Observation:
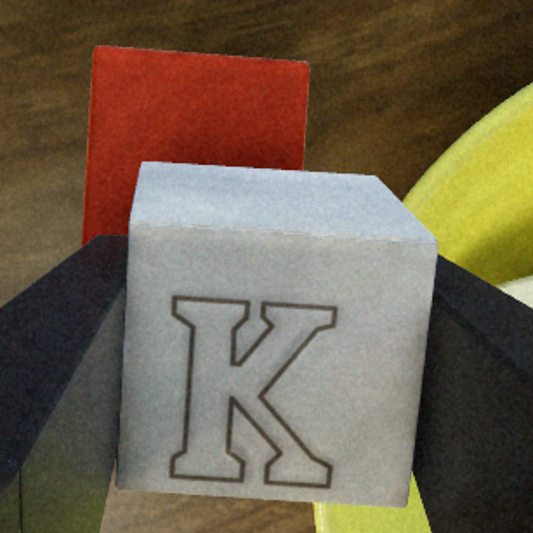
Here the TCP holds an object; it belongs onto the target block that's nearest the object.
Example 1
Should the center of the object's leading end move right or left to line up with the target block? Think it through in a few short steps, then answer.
Leading end at (250, 275), target block at (194, 162)
Gap along the axis ≈ 4.4 mm
Pushed straight on, it lands at (248, 269)
Its miss has a component of 54.6 px right
Scale that way ≈ 7.51 px/mm
Offset = 54.6 / 7.51 = 7.3 mm
Answer: left
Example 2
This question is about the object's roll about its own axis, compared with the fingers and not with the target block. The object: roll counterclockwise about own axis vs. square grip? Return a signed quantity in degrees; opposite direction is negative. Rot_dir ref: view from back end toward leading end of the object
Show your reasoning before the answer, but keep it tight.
Across its leading end, its midline runs from (135, 267) to (365, 282)
Square in the fingers, that would run from (135, 270) to (366, 280)
So it's rolled about 1° clockwise
Answer: -1
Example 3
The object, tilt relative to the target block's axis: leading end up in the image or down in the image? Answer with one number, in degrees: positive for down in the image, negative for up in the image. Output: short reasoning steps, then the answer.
Leading end at (250, 275)
30 mm back along its center line: (270, 369)
If it were straight, that would be at (268, 330)
The difference has a component of 39.5 px down in the image
At about 10.09 px/mm, that's 39.5 / 10.09 = 3.9 mm
Its back end leans asin(3.9 / 30) = 7° that way, so its leading end points up in the image
Answer: -7
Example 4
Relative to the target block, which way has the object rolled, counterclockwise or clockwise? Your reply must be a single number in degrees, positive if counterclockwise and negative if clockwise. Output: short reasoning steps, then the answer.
Across its leading end, its midline runs from (135, 267) to (365, 282)
Matched to the target block, that would run from (135, 266) to (365, 283)
So it's rolled about 1° counterclockwise
Answer: 1
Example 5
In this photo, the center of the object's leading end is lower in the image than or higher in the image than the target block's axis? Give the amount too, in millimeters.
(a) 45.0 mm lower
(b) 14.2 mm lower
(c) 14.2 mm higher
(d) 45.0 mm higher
b
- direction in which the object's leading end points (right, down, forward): [0.01, -0.17, 0.98]
